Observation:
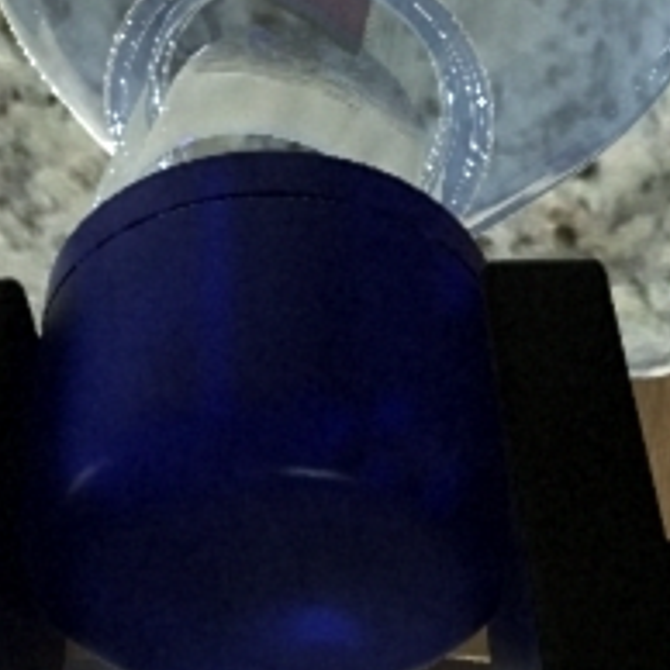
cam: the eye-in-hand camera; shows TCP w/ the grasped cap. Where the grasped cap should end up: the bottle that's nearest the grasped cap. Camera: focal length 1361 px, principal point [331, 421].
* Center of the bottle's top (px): [257, 268]
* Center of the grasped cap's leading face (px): [272, 322]
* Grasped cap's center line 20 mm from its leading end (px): [274, 568]
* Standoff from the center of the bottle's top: 6.2 mm
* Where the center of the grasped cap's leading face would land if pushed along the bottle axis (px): [285, 271]
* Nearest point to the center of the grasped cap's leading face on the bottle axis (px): [243, 319]

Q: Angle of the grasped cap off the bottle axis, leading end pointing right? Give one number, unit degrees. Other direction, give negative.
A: -11

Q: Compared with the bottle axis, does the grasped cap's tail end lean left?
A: No

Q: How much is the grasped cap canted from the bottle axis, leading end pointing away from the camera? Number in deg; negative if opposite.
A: -8

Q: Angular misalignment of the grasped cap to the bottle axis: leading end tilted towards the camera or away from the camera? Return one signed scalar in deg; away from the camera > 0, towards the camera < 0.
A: -8
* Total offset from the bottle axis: 2.0 mm
